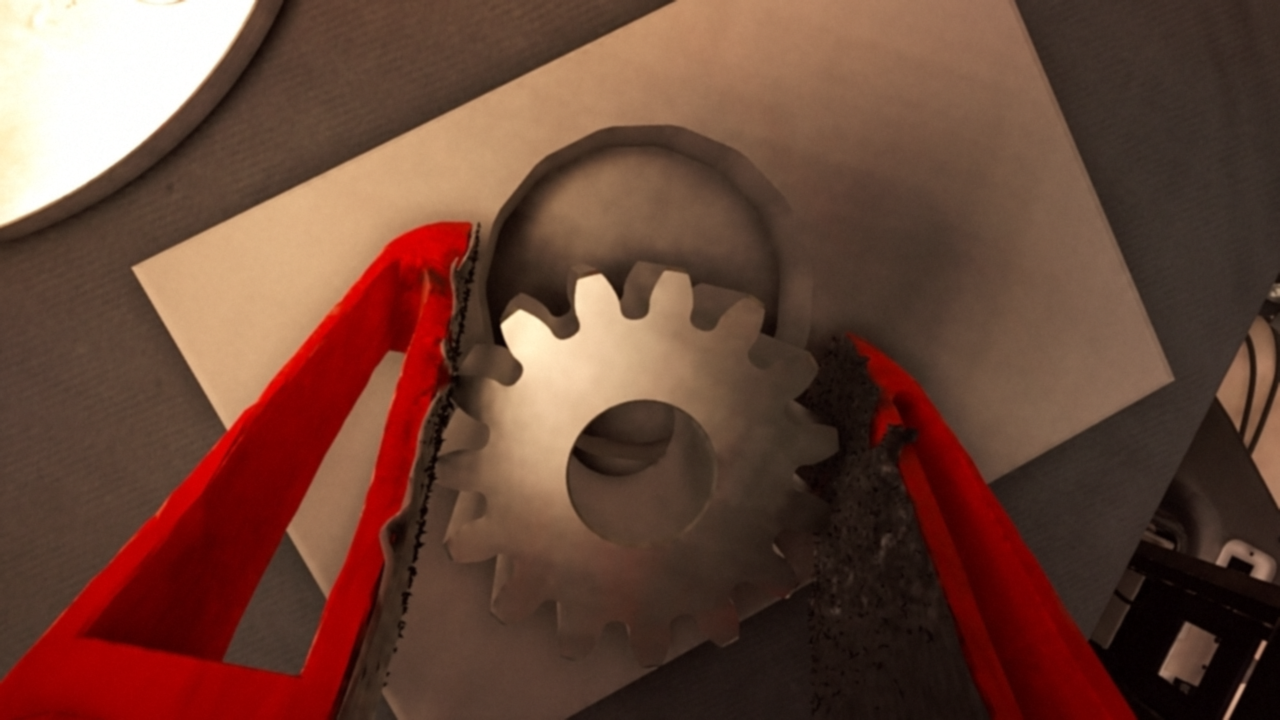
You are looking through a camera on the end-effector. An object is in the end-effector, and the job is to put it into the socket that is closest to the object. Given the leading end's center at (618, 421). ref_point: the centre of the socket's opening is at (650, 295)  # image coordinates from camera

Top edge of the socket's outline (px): (650, 122)
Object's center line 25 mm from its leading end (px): (641, 472)
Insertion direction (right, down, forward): [-0.12, -0.07, 0.99]
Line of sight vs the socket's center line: 8 degrees
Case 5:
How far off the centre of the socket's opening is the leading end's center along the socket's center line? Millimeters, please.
Hard to tell from nearly end-on: about 0 to 11 mm. A side view would settle it.
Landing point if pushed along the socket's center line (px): (617, 419)
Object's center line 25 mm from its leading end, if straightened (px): (642, 457)
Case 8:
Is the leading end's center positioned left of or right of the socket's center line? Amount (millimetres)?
Left, 4.4 mm
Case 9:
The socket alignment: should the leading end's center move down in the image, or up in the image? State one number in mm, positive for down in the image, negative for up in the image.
-16.6
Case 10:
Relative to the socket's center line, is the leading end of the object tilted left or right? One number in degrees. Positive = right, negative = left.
0
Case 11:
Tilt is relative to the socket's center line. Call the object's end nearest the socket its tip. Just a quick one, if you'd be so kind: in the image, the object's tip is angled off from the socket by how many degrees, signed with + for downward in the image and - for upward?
-4°
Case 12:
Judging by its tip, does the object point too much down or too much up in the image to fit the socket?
up
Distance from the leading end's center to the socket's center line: 17.2 mm
